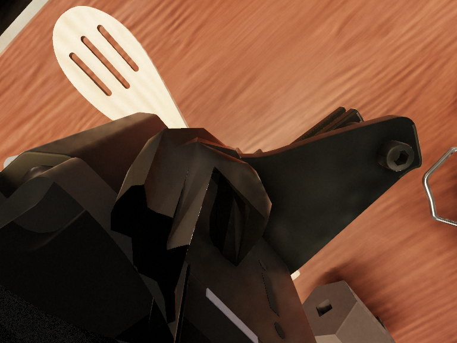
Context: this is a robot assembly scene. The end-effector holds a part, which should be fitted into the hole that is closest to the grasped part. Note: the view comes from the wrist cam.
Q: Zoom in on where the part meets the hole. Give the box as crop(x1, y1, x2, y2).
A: crop(260, 243, 360, 343)
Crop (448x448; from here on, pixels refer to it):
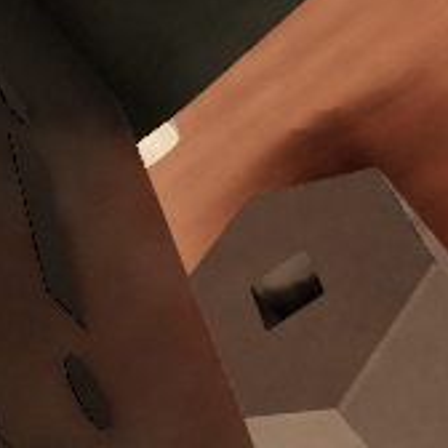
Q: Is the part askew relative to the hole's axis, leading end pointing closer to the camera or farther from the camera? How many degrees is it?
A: farther, 8°
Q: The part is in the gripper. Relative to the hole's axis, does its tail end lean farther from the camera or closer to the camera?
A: closer
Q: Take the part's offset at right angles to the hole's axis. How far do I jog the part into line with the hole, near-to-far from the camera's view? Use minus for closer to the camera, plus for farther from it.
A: +4 mm
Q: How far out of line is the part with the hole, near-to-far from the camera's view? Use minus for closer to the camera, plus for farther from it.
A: -4 mm
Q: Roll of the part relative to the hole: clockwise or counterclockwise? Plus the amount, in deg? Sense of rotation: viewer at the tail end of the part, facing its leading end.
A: counterclockwise, 1°
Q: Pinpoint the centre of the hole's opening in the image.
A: [286, 289]
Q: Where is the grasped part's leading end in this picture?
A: [154, 142]
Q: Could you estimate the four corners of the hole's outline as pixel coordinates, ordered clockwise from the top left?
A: [249, 286], [305, 248], [325, 292], [266, 332]
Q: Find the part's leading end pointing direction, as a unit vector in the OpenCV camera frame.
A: [0.64, 0.74, 0.21]
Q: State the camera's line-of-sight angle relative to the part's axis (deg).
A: 54°
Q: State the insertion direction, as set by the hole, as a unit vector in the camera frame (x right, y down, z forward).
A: [0.64, 0.76, 0.08]
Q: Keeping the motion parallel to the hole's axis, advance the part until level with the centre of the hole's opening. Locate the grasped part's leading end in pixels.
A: [297, 309]
